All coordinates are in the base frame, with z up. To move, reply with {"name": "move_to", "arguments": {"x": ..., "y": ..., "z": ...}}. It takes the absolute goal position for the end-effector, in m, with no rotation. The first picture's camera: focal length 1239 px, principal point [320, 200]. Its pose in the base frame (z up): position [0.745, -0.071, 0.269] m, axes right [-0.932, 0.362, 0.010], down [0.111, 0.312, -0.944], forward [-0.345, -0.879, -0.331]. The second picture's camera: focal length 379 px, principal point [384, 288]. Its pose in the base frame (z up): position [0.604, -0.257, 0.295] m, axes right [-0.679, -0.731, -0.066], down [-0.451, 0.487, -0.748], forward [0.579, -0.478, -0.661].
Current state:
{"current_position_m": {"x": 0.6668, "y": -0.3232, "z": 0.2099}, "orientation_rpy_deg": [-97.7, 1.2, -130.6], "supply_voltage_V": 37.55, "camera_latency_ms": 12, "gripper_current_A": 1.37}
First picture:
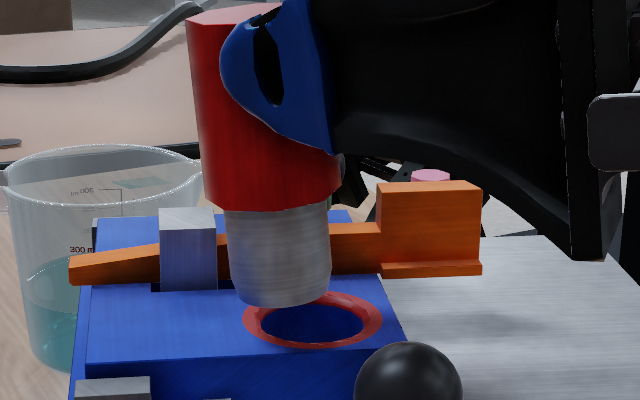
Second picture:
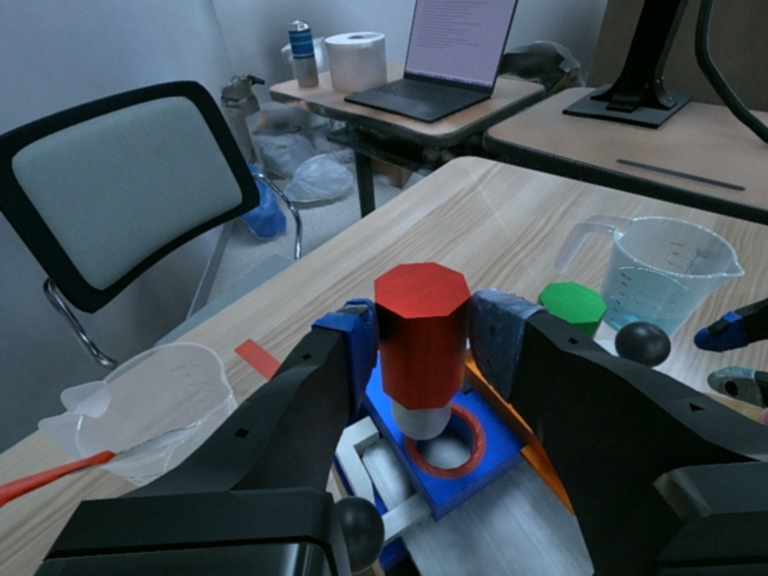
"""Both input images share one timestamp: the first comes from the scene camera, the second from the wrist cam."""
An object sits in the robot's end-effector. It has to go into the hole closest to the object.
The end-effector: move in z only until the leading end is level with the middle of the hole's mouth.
{"name": "move_to", "arguments": {"x": 0.6668, "y": -0.3232, "z": 0.2002}}
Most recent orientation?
[-97.7, 1.2, -130.6]
